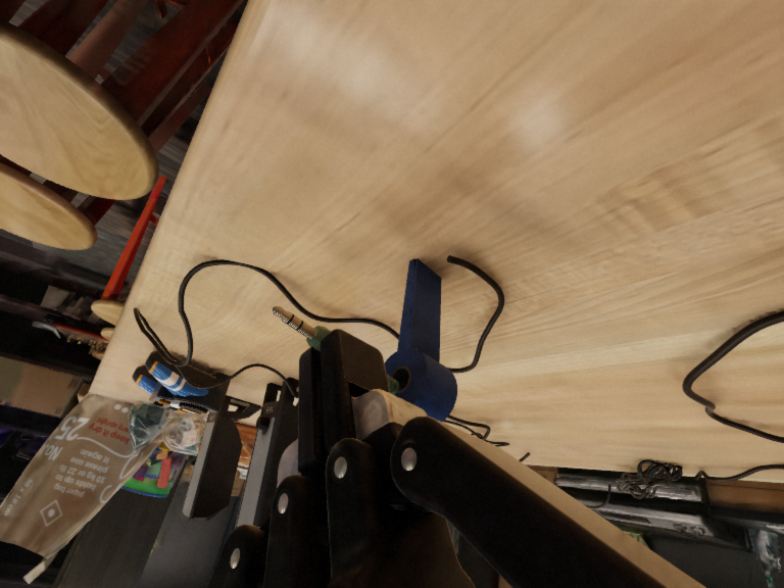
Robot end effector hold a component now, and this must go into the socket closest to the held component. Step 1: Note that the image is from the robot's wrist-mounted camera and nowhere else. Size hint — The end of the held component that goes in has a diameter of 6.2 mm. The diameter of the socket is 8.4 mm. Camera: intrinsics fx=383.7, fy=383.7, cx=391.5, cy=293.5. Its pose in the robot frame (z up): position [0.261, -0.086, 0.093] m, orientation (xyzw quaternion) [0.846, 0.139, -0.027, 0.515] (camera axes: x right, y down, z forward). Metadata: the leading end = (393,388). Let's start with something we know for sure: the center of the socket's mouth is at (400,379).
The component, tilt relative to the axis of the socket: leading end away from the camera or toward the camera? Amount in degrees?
8 deg toward

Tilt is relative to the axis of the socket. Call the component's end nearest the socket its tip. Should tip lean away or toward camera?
away

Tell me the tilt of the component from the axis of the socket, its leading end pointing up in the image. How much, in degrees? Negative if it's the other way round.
-6

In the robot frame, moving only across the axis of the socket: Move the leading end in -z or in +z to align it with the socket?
-z

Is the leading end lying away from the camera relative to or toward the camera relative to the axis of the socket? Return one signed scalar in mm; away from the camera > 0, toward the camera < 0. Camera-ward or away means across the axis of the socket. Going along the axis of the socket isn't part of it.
-2

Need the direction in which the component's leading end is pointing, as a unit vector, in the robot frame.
[0.85, -0.50, 0.15]

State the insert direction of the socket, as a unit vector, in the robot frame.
[0.82, -0.58, 0.00]
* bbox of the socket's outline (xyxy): [391, 368, 409, 390]
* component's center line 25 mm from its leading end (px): (340,353)
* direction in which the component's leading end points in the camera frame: [0.69, 0.57, 0.45]
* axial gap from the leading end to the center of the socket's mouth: 2 mm
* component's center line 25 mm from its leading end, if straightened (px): (341,363)
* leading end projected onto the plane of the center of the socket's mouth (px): (398,391)
